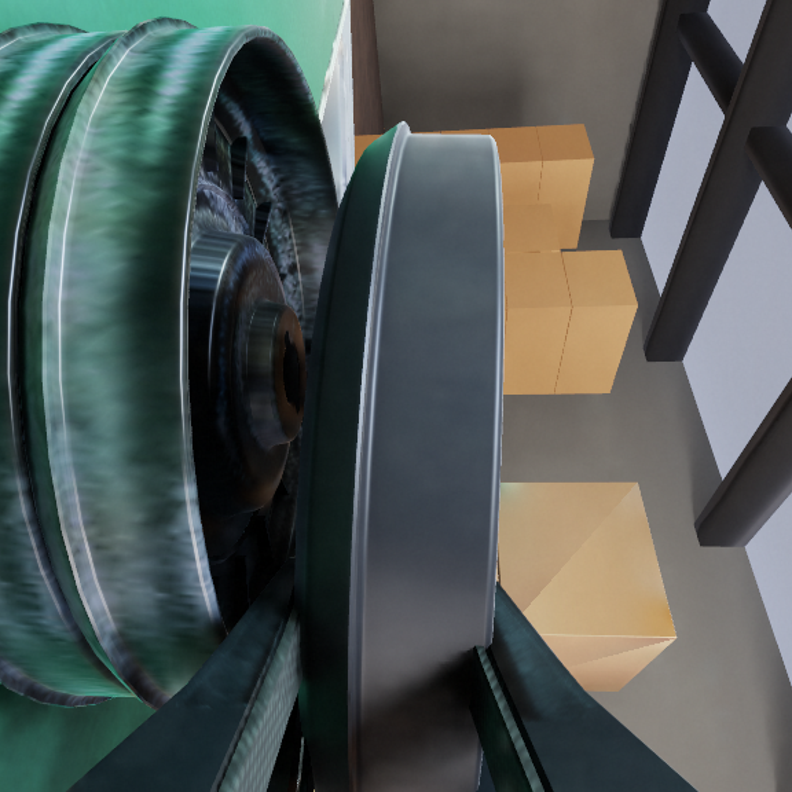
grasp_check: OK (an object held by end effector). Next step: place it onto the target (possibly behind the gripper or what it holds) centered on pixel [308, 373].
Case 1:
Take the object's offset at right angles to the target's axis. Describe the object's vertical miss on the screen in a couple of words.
Too far down
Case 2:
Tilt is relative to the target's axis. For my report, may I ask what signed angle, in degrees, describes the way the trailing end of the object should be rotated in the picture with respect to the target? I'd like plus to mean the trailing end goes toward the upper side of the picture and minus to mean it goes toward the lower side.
+3°
